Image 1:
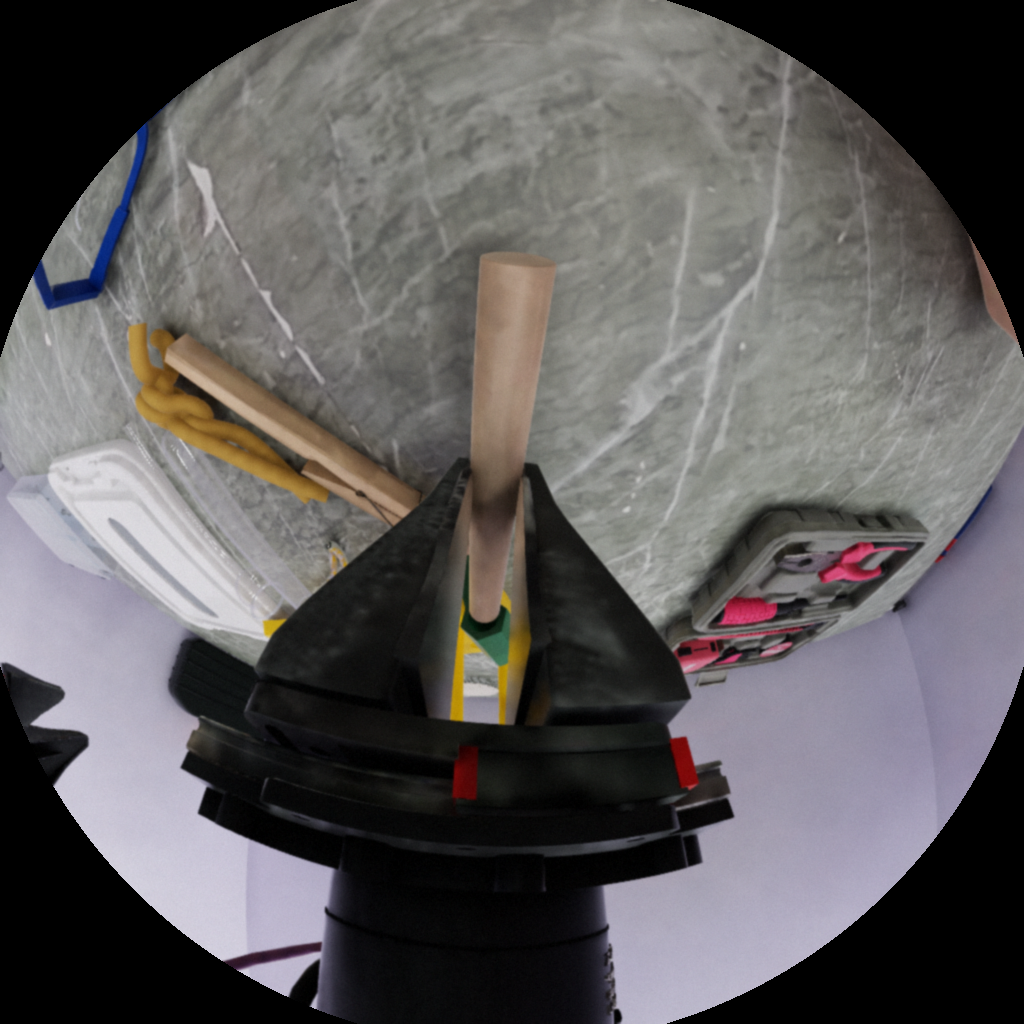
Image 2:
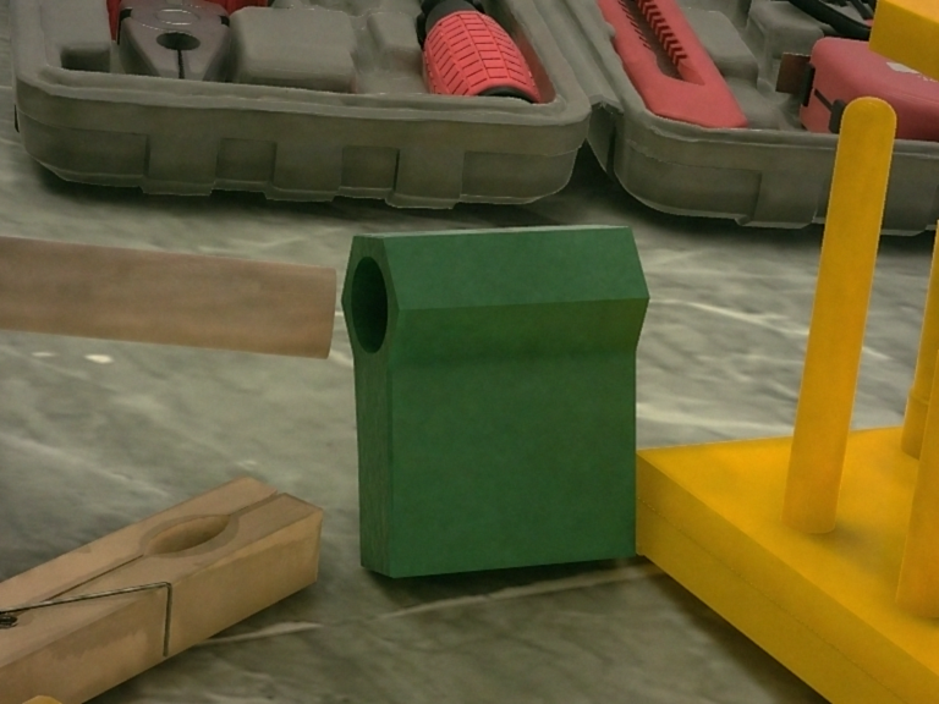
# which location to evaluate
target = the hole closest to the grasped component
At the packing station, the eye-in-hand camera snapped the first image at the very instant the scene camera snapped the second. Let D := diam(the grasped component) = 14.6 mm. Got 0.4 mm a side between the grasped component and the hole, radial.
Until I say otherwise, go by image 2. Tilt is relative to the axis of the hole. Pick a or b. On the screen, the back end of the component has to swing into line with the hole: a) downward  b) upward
a
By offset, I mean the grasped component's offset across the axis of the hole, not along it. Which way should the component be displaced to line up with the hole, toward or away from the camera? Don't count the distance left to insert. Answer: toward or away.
toward
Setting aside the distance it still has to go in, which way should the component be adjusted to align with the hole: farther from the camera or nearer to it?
Nearer
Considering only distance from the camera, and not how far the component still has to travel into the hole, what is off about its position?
It is too far from the camera
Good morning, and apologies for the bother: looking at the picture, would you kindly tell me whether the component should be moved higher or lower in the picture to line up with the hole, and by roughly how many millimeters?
Higher, by 1.0 mm
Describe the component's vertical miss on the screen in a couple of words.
Too far down
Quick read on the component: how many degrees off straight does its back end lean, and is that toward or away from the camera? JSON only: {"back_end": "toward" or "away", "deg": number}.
{"back_end": "away", "deg": 17}
